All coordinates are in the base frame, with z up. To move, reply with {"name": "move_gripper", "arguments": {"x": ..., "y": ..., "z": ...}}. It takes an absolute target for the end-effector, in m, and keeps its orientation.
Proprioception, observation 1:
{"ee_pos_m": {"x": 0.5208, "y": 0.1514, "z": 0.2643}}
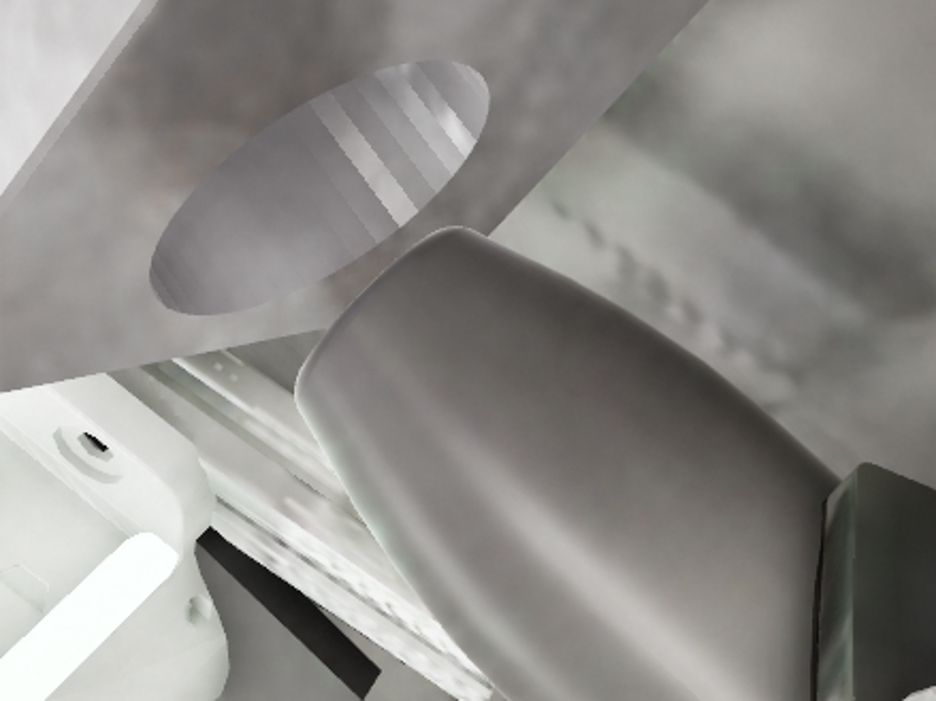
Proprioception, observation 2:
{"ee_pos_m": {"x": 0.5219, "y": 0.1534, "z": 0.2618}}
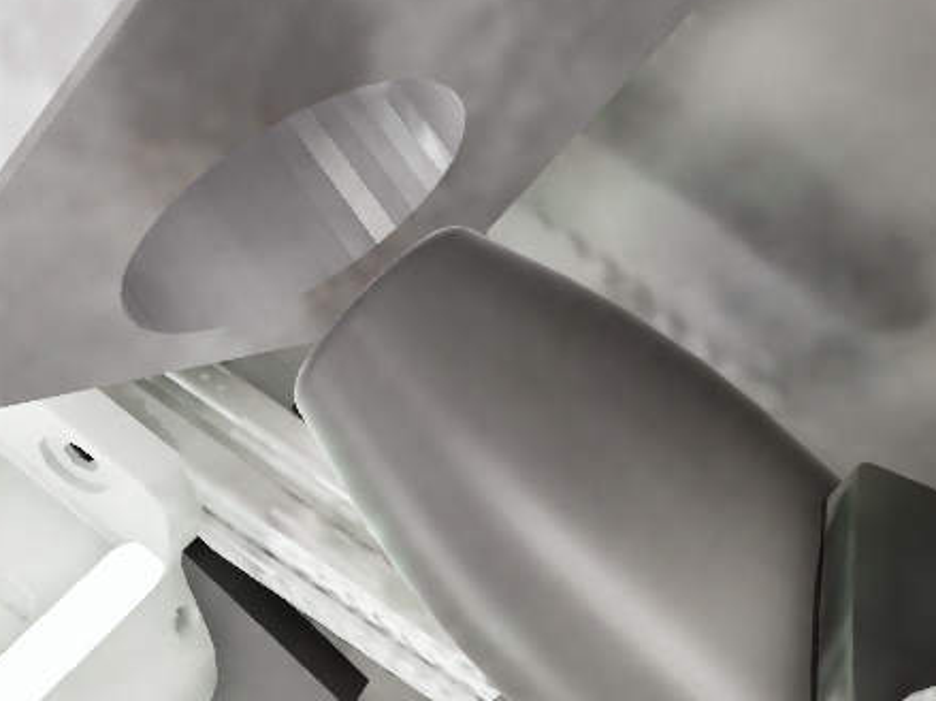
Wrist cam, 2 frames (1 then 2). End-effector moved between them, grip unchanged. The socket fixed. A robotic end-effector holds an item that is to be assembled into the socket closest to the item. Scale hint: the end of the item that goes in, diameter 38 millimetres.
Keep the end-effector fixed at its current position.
{"name": "move_gripper", "arguments": {"x": 0.5219, "y": 0.1534, "z": 0.2618}}
